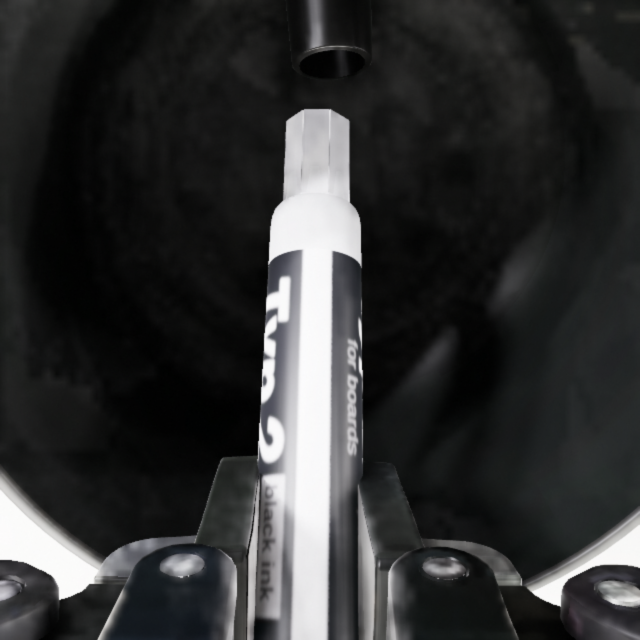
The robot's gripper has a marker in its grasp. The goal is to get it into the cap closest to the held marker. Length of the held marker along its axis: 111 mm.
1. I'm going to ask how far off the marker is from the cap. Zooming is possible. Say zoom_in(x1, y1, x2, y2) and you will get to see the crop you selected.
zoom_in(150, 20, 500, 370)
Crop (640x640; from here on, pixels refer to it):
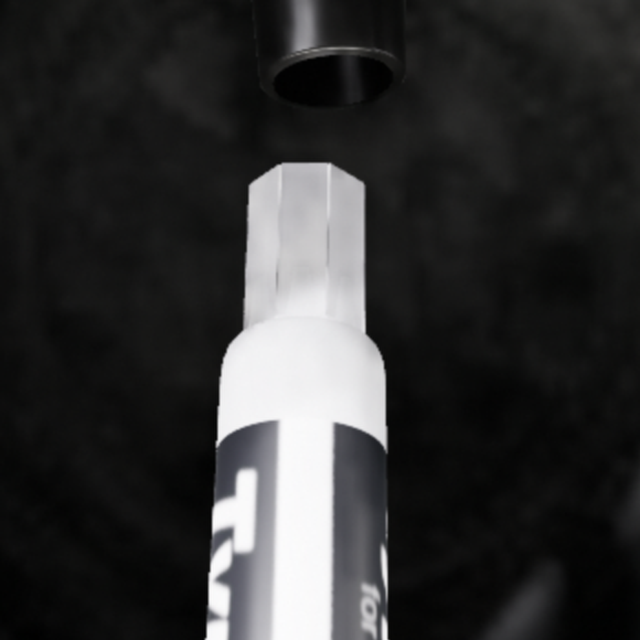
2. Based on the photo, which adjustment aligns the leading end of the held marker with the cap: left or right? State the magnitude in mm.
3.5 mm right
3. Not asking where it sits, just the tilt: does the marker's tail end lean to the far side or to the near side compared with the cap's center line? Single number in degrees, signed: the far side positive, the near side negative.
-16
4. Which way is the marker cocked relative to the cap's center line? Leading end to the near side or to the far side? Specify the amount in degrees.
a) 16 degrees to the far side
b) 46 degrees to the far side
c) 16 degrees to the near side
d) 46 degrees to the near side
a
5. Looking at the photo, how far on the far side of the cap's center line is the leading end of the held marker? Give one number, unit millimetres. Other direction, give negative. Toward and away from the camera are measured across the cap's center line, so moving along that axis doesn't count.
-0.7
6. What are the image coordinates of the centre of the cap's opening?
(333, 81)
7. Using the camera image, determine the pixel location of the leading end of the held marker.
(307, 198)
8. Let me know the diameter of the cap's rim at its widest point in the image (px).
121
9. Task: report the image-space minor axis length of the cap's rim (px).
51
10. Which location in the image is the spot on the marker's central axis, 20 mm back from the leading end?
(304, 362)
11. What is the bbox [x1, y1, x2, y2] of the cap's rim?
[272, 54, 393, 106]
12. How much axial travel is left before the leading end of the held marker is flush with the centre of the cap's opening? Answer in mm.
13.1 mm
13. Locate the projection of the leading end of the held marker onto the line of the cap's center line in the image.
(340, 198)
